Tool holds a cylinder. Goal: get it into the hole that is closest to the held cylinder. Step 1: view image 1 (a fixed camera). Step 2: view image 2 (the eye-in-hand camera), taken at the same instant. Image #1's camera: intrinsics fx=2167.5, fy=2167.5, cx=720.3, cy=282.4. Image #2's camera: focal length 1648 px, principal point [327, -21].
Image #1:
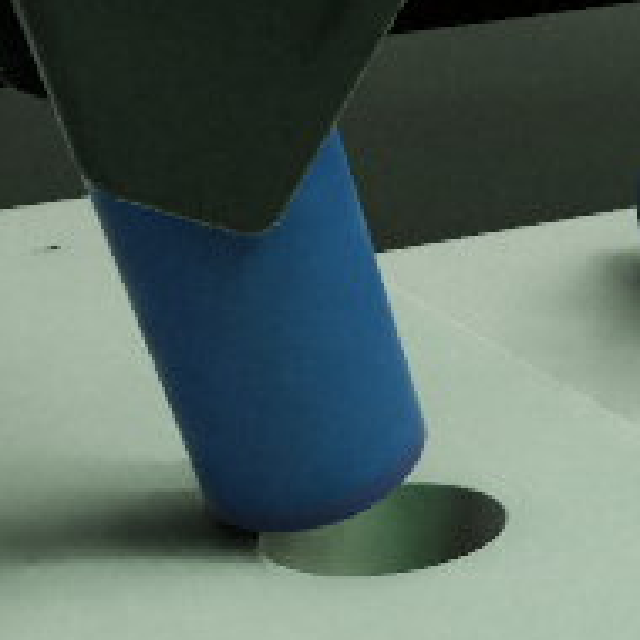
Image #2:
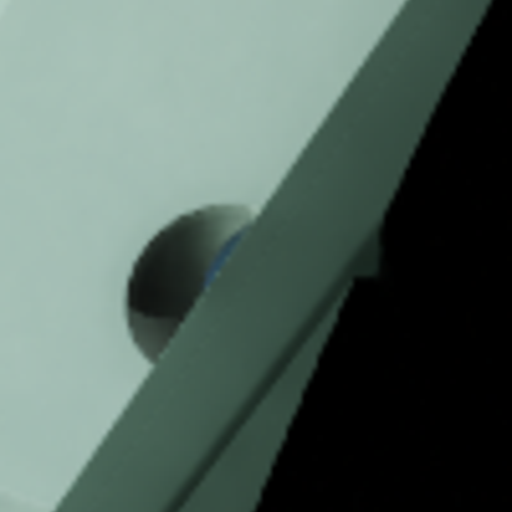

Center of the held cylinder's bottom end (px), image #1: [316, 461]
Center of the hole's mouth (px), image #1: [383, 525]
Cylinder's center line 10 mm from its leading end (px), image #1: [277, 347]
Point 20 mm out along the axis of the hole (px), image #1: [357, 246]
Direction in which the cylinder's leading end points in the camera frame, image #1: [0.16, 0.81, 0.56]
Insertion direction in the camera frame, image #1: [0.05, 0.96, 0.27]
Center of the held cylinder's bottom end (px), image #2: [289, 303]
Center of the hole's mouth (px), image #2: [219, 294]
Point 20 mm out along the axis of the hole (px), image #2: [288, 395]
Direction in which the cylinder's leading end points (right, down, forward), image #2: [-0.27, 0.12, 0.96]
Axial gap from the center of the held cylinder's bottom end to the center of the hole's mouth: 4.0 mm
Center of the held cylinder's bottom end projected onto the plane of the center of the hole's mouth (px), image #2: [275, 285]
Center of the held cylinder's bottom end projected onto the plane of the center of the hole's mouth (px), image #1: [322, 515]

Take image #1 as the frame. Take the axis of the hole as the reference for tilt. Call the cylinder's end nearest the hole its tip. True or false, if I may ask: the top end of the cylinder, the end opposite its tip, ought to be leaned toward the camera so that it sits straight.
False

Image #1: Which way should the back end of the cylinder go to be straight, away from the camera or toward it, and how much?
Away from the camera, 17 degrees.

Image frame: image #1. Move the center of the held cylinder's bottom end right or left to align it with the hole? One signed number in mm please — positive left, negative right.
-4.1

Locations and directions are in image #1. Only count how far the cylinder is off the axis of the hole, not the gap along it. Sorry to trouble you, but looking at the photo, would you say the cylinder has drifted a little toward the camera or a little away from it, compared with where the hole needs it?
away

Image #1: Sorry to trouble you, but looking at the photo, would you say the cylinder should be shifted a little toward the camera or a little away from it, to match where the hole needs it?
toward
